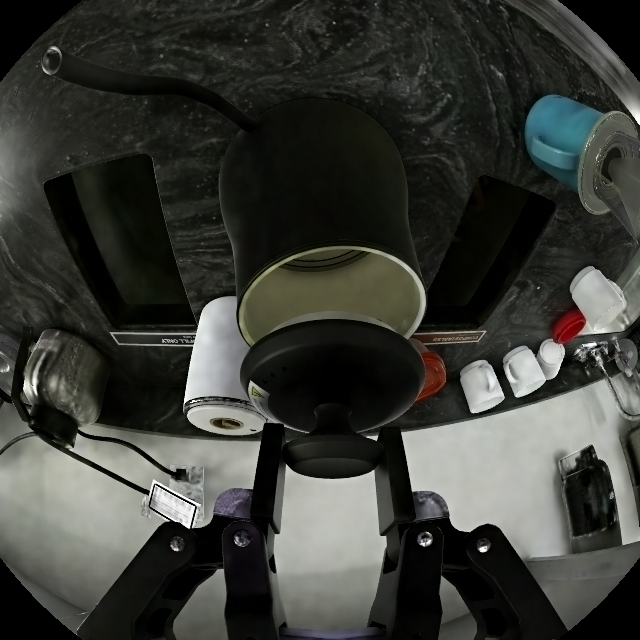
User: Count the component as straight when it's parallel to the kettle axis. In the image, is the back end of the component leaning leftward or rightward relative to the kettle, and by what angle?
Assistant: Leftward, 5°

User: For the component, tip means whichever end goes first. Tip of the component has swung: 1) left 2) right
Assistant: 2

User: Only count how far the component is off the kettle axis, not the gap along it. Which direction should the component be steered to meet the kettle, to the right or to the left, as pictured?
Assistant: It should be steered to the right.

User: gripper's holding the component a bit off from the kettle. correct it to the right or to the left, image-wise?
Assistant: to the right

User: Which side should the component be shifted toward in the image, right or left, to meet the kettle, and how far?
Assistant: Right, 3 mm

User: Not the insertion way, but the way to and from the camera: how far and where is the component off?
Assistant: 19 mm too far from the camera

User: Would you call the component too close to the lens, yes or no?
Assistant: No

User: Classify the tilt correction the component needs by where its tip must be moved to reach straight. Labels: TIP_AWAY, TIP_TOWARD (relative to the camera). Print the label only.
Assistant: TIP_TOWARD

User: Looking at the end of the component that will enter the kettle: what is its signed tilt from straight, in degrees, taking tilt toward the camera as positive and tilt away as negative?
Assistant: -7°
